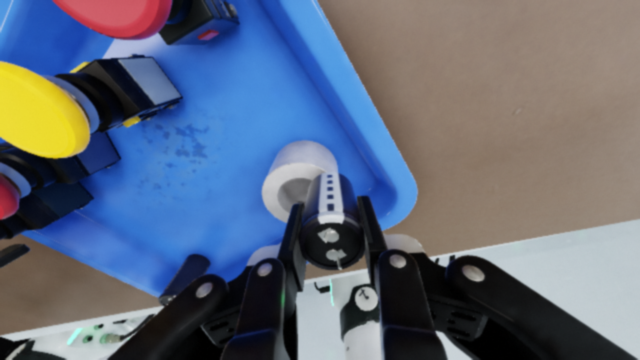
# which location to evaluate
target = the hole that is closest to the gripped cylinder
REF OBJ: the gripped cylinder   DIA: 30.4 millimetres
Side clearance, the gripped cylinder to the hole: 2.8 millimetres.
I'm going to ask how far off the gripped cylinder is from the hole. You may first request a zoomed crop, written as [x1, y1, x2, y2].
[170, 110, 420, 360]
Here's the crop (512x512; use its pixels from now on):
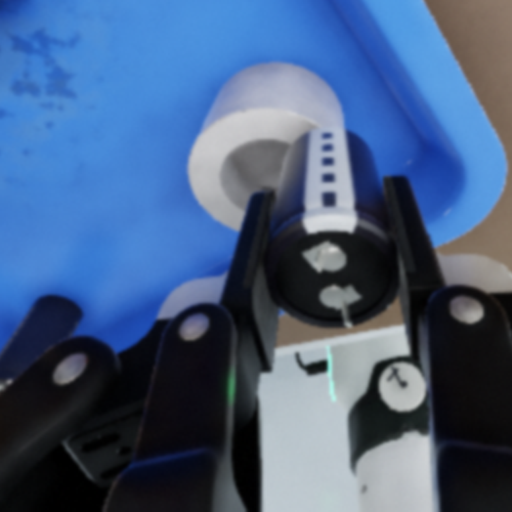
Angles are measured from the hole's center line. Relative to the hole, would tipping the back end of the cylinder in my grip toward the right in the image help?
Yes
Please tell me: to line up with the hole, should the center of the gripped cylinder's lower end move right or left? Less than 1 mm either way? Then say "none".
Left
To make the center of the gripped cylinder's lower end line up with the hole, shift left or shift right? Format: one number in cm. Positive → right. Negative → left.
-2.1
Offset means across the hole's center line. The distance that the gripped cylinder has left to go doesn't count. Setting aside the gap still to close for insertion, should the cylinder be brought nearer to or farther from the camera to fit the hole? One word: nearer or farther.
farther
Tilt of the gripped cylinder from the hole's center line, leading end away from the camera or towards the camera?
Away
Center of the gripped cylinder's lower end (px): [329, 168]
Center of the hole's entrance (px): [269, 180]
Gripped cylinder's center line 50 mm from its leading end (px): [332, 271]
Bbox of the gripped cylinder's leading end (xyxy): [283, 125, 375, 208]
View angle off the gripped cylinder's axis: 26°
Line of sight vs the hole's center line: 38°
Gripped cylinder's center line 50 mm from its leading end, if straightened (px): [335, 299]
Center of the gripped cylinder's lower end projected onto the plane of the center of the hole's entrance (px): [328, 154]
